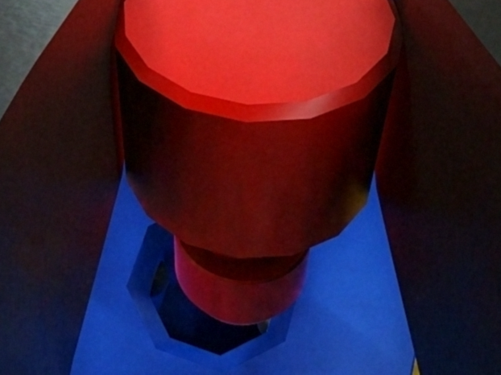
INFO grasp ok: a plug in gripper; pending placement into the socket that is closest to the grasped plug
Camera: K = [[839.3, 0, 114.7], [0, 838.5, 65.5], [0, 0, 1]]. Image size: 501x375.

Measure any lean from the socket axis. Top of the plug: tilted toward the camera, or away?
Away
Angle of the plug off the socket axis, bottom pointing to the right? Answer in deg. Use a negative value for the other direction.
1.8
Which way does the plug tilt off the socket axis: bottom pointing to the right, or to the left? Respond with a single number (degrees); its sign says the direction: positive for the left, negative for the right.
-1.8
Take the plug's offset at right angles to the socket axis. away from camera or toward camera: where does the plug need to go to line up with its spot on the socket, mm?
away from camera, 2.0 mm
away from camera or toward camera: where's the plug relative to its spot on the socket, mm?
toward camera, 2.0 mm
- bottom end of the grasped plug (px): (238, 282)
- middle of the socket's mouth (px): (214, 281)
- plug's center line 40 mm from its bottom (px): (253, 43)
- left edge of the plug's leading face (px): (185, 276)
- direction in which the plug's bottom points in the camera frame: [0.06, 0.74, 0.67]
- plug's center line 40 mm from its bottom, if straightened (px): (258, 143)
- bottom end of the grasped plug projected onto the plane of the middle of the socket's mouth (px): (236, 299)
